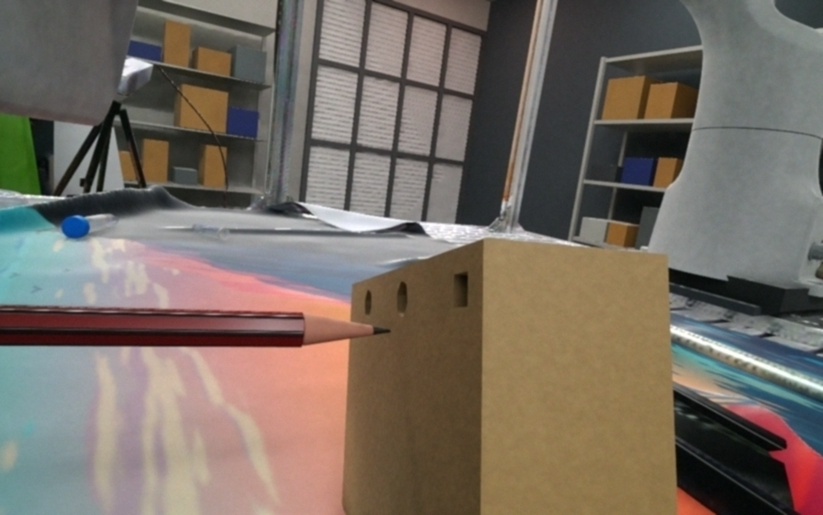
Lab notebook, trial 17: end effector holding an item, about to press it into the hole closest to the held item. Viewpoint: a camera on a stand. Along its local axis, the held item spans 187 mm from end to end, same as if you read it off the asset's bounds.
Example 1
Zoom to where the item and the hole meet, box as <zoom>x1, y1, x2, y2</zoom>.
<zoom>200, 200, 430, 430</zoom>
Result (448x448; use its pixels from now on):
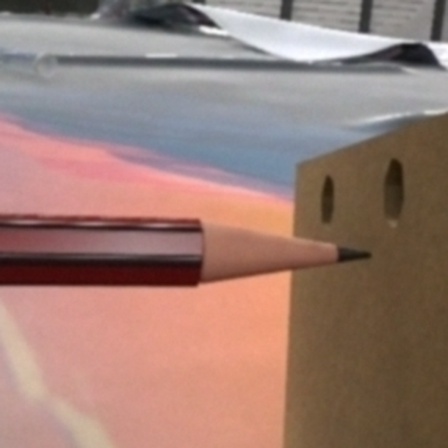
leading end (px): (371, 255)
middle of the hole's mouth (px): (393, 192)
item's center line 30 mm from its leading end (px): (89, 250)
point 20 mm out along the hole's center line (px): (212, 183)
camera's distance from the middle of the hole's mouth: 11.1 cm
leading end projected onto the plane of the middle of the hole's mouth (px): (386, 255)
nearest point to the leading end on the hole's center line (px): (378, 191)
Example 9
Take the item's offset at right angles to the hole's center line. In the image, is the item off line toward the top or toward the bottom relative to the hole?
Toward the bottom
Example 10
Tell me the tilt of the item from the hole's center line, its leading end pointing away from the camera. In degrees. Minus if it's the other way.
0
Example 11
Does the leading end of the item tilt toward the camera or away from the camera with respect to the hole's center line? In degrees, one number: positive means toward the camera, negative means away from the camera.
0
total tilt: 1 degree
